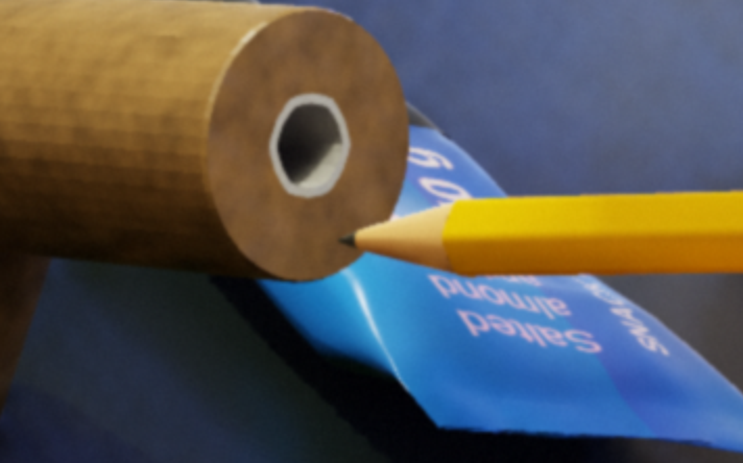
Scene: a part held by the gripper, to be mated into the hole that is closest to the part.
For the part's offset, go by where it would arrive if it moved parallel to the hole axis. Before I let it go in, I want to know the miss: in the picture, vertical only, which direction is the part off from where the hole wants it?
Down
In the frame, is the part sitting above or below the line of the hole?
Below
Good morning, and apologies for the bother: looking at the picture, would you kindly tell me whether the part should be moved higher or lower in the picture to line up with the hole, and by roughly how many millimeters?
Higher, by 8.4 mm
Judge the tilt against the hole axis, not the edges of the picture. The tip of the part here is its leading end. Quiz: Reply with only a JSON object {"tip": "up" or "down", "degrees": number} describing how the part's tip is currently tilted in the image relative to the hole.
{"tip": "down", "degrees": 5}
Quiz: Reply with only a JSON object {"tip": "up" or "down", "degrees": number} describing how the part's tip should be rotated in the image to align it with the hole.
{"tip": "up", "degrees": 5}
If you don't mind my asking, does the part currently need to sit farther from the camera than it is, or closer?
farther
